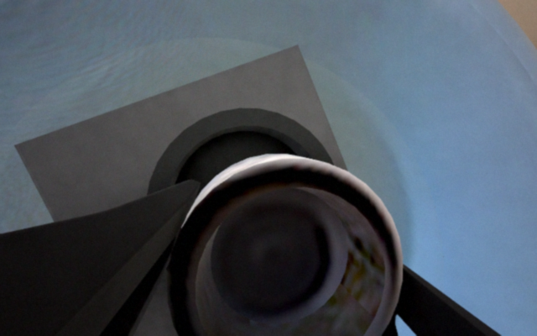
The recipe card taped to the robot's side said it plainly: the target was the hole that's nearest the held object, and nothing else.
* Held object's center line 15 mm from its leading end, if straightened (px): (291, 265)
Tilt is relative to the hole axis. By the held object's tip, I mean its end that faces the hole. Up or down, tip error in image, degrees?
Up 3°
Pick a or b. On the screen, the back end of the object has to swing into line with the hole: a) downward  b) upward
b
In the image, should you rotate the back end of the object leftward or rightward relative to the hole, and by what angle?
Rightward, 3°
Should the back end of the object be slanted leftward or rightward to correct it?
It should be slanted rightward.
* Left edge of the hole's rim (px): (165, 209)
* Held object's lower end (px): (276, 246)
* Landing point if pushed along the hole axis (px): (267, 234)
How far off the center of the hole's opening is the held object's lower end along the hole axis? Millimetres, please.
Can't tell exactly when looking along the axis: probably 11 to 22 mm. A side view would settle it.
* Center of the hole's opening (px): (251, 206)
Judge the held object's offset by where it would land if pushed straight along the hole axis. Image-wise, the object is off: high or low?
Low
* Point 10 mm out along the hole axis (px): (256, 211)
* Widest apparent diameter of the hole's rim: 164 px
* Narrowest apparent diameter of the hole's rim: 157 px
